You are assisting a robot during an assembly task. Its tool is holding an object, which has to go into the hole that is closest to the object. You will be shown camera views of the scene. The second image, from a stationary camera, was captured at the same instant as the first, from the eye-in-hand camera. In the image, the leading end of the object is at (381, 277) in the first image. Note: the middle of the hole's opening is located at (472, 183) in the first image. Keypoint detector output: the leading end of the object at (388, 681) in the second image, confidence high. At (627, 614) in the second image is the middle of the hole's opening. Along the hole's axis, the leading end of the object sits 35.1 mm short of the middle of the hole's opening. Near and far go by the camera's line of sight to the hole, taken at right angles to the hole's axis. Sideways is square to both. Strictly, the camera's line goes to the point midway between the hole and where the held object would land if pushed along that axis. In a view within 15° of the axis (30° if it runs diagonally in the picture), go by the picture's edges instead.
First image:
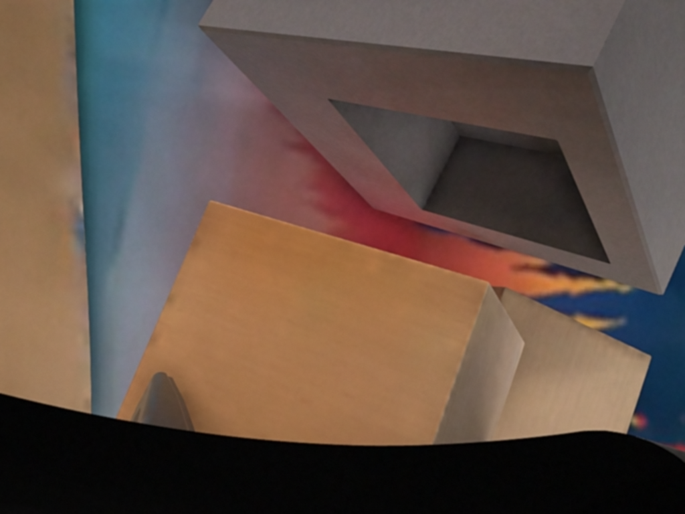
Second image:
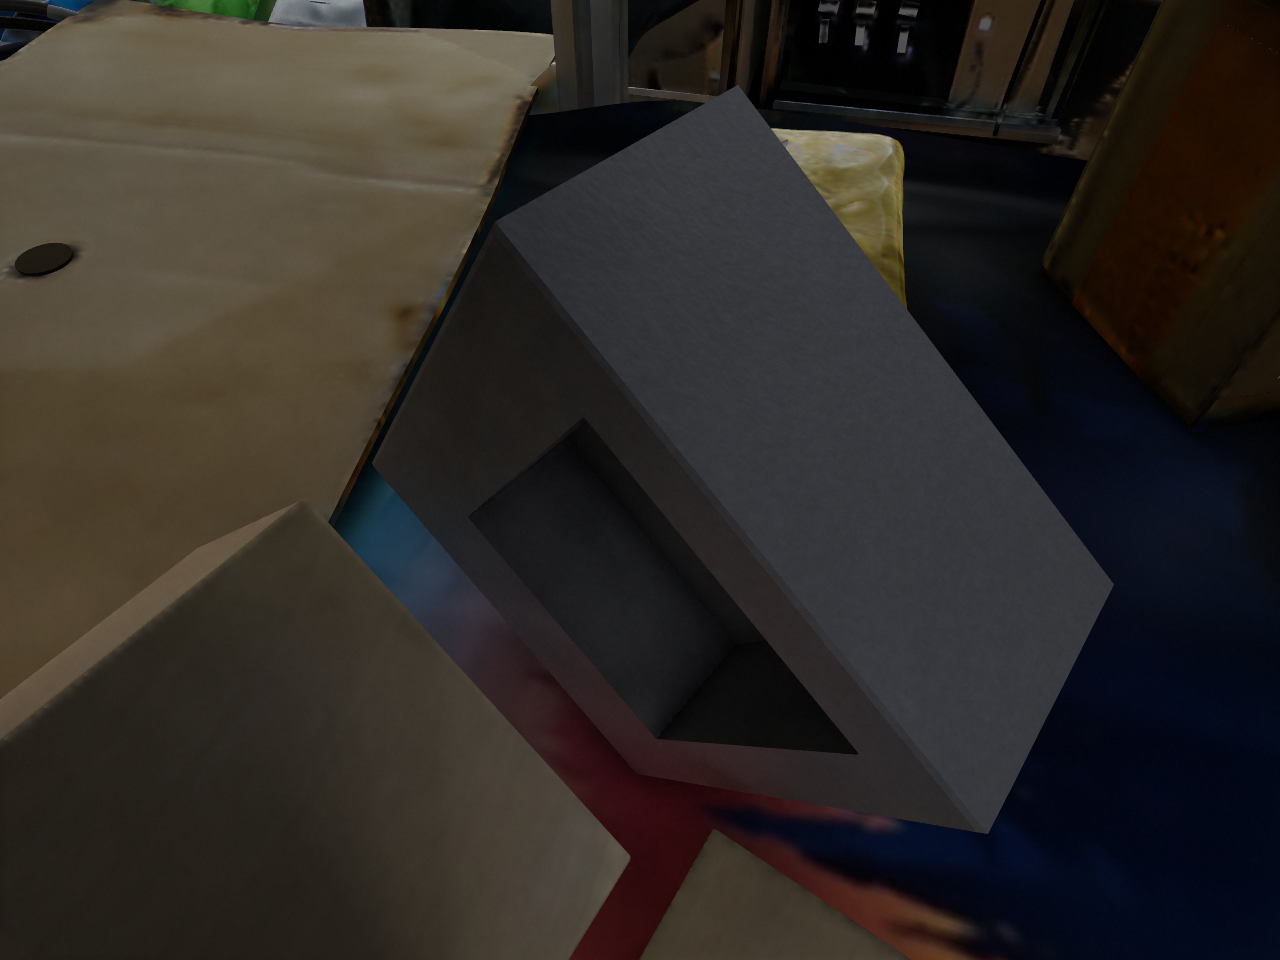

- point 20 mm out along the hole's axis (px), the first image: (438, 251)
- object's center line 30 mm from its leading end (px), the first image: (332, 405)
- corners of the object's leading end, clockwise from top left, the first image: (208, 199), (490, 281), (525, 342), (317, 274)
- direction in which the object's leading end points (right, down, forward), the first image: [0.36, -0.92, 0.16]
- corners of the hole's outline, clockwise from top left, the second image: (467, 516), (583, 416), (859, 754), (655, 738)
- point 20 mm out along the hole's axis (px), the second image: (544, 700)
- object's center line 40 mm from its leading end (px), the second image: (127, 955)
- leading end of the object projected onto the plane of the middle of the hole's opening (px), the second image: (560, 529)
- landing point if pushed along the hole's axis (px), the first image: (449, 145)
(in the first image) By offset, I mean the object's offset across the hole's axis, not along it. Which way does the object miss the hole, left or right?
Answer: left
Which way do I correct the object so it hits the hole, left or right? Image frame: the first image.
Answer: right
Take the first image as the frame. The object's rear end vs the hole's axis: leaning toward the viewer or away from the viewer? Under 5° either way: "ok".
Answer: ok
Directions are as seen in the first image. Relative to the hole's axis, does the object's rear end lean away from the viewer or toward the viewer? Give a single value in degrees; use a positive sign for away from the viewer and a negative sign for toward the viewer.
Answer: 1.2
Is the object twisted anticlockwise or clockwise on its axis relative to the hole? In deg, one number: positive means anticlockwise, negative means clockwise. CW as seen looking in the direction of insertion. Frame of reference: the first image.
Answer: -12.0
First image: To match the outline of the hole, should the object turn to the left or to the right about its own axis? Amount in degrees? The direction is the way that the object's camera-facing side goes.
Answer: left, 12.0°
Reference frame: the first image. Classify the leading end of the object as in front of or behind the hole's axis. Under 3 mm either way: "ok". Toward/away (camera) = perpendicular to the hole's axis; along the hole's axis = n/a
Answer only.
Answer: in front
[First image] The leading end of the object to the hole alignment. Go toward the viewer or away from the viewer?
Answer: away
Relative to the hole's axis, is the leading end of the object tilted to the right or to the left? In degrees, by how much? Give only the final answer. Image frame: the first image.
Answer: left, 6.6°
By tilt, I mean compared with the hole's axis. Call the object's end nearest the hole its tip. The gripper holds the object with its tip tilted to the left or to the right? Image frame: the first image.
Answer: The tip is tilted to the left.
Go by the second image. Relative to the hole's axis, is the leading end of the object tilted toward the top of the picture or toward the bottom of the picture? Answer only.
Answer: up
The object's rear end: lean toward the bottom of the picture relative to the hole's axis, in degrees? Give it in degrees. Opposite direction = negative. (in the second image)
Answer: 5.3
